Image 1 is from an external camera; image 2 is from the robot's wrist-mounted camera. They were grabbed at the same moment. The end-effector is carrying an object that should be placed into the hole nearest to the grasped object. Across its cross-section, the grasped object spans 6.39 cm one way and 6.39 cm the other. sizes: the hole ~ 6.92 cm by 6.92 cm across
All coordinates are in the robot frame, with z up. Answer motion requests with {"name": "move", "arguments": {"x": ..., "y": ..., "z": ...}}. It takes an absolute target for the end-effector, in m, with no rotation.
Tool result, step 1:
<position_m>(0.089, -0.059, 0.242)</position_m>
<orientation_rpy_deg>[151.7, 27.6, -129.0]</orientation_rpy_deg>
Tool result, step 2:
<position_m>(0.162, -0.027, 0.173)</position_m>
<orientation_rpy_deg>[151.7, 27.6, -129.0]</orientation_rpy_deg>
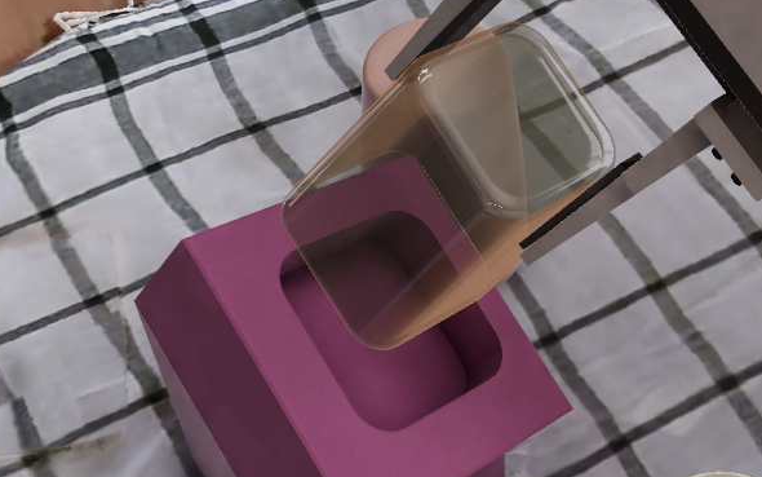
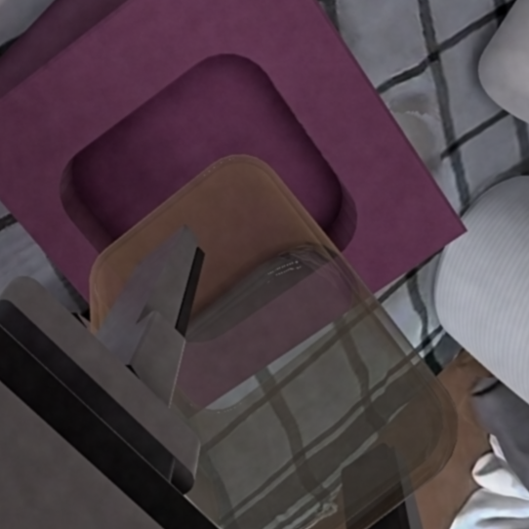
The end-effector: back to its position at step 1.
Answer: {"name": "move", "arguments": {"x": 0.089, "y": -0.059, "z": 0.242}}
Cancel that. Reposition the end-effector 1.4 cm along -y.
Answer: {"name": "move", "arguments": {"x": 0.162, "y": -0.041, "z": 0.173}}
